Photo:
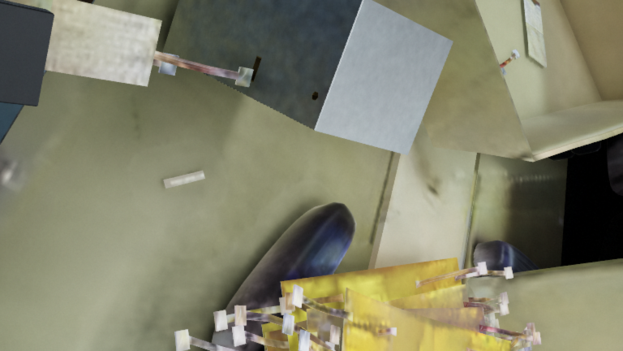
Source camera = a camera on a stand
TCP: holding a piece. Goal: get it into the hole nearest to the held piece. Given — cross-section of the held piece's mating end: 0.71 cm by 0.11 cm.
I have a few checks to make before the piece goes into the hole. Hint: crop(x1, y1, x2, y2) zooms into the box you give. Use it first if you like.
crop(180, 20, 280, 120)
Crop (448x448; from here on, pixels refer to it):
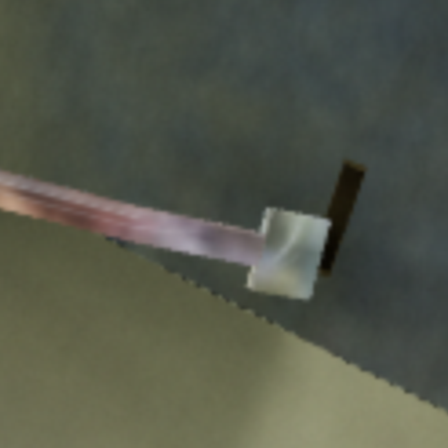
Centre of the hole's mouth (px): (337, 218)
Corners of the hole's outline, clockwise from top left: (344, 163), (364, 172), (329, 273), (309, 264)
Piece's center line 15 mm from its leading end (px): (172, 229)
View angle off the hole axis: 54.0 deg
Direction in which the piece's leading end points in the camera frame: [0.74, 0.07, 0.67]
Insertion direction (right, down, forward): [0.72, 0.14, 0.68]
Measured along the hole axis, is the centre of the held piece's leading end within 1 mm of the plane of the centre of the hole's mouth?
Yes
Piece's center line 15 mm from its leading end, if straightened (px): (176, 216)
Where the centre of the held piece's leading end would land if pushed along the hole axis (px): (325, 262)
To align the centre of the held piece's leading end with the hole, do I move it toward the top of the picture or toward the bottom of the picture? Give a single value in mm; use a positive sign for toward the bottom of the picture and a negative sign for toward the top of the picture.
-3.9
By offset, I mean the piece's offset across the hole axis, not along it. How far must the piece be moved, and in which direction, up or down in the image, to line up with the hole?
3.9 mm up
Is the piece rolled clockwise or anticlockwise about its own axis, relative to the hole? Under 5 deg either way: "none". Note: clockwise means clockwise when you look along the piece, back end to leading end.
none
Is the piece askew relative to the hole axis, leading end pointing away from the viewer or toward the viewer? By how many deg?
0.2 deg toward
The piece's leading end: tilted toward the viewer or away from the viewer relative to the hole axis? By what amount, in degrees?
0.2 deg toward
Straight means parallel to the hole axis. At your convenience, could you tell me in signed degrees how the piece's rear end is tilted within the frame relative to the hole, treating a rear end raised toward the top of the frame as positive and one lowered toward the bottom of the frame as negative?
-4.4°
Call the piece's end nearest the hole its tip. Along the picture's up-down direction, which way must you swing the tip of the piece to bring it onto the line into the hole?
Downward
